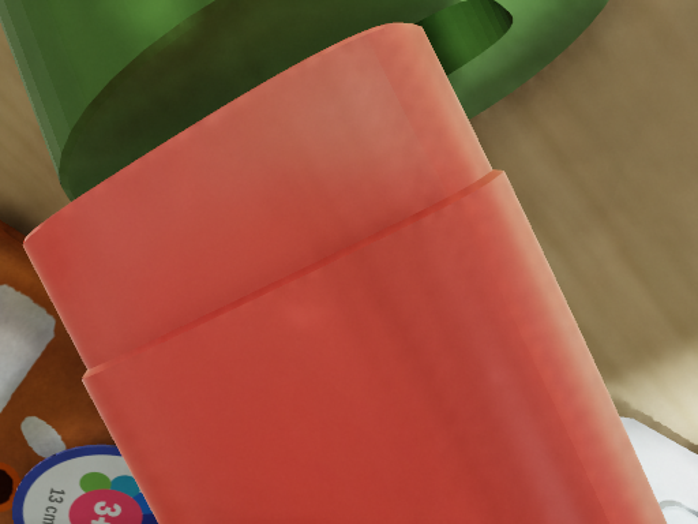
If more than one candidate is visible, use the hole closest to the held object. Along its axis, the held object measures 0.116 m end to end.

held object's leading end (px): (210, 137)
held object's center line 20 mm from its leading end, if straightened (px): (297, 350)
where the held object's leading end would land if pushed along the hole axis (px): (166, 29)
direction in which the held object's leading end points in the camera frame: [-0.45, -0.89, -0.06]
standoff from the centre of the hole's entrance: 10.9 mm

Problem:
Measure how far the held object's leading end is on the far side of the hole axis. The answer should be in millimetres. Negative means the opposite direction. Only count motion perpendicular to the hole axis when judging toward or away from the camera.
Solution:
-37.3

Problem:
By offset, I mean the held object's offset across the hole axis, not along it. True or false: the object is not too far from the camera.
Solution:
True
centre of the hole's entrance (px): (353, 100)

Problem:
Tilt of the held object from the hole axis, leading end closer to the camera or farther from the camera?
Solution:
closer

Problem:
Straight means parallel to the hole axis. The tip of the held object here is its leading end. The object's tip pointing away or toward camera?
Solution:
toward

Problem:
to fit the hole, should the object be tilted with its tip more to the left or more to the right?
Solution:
right

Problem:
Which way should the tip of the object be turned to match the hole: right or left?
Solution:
Right
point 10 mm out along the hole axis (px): (383, 167)

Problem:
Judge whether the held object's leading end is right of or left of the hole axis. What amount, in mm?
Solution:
15.4 mm left

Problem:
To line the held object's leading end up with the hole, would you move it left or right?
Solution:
right
